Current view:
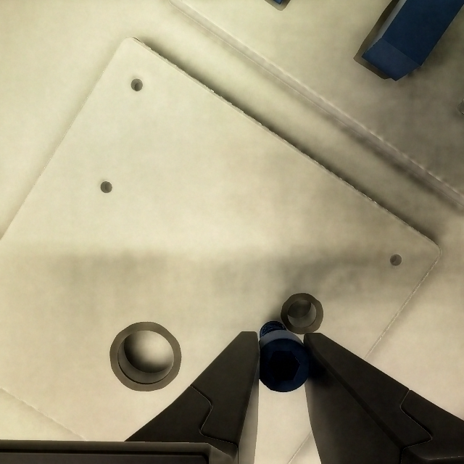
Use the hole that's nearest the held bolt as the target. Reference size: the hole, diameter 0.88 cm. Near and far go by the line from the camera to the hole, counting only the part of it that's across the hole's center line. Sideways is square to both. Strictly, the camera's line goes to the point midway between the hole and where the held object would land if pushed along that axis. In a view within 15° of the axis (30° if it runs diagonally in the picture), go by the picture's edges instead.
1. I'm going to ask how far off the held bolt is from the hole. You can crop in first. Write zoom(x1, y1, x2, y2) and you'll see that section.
zoom(200, 250, 350, 400)
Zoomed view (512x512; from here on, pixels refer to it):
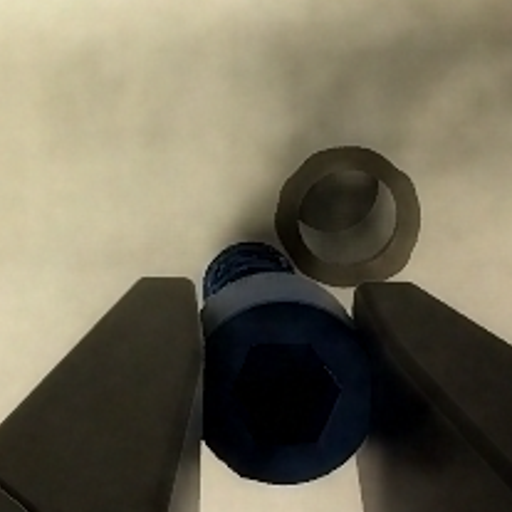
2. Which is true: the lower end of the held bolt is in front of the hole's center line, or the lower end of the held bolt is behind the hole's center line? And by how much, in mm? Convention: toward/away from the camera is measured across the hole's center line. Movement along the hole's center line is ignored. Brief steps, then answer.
Leading end at [249, 286], hole at [348, 218]
Gap along the axis ≈ 2.3 mm
Pushed straight in, it lands at [246, 277]
Its miss has a component of 19.3 px away from the viewer
Scale that way ≈ 11.0 px/mm
Offset = 19.3 / 11.0 = 1.8 mm
Answer: Behind, 1.8 mm
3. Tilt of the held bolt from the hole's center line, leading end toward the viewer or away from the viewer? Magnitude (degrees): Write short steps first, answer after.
If it were straight, the held bolt would be seen about 21° from end-on
It's seen about 15° from end-on
Its tail end leans 21 - 15 = 6° toward the viewer, so its leading end points away from the viewer
Answer: Away, 6°
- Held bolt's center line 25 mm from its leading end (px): [279, 378]
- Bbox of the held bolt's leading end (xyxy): [202, 239, 296, 333]
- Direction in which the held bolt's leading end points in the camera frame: [0.01, -0.02, 1.00]
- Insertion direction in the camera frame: [0.00, -0.12, 0.99]
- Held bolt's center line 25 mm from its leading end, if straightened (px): [283, 413]
